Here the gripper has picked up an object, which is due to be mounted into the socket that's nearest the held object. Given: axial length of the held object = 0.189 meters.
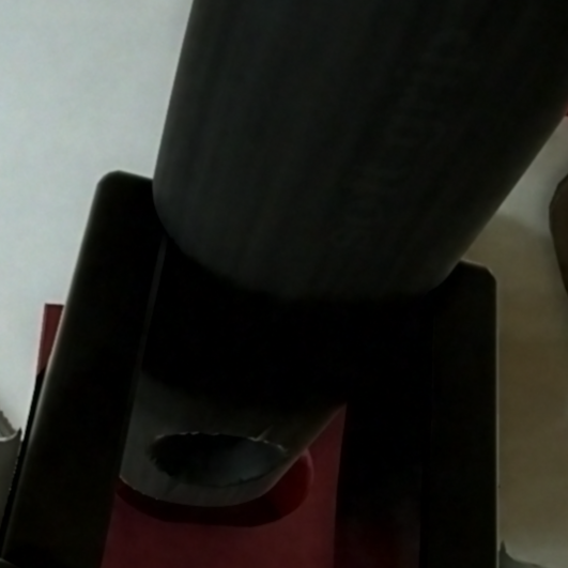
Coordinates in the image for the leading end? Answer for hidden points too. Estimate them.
(190, 469)

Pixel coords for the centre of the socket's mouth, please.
(209, 464)

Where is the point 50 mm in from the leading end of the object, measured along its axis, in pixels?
(309, 205)

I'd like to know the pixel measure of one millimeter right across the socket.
8.2

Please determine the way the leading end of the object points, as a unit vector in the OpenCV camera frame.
[-0.19, 0.54, 0.82]

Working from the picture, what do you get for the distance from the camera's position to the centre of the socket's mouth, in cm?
14.1 cm

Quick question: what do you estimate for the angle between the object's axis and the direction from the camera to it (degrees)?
30 deg

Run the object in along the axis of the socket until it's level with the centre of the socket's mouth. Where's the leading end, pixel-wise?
(190, 471)

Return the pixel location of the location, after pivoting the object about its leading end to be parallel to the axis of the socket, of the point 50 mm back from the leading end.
(248, 217)

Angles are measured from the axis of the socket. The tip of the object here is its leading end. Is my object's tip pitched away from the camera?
No.

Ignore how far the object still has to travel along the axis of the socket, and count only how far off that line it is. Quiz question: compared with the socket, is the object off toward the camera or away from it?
Toward it

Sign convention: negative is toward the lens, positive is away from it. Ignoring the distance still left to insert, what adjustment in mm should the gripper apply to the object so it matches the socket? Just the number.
1.6

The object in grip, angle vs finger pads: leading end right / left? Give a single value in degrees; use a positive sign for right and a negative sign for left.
1

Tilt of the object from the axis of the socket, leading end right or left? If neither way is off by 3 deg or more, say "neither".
left

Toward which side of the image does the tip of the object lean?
Left

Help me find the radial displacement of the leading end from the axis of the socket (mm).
2.7 mm
